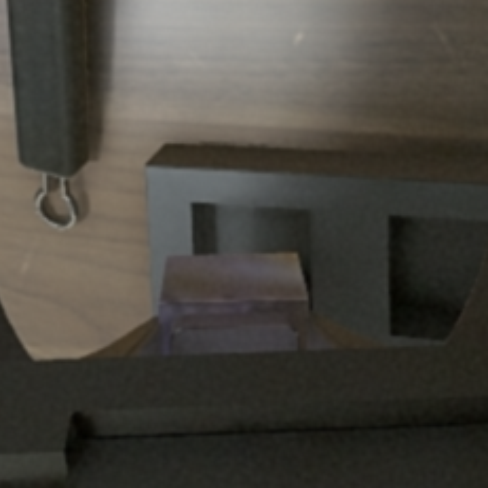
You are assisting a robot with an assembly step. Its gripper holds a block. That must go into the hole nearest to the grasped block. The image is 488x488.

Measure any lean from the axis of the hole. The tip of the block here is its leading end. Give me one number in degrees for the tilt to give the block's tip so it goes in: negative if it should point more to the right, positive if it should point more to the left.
-13°
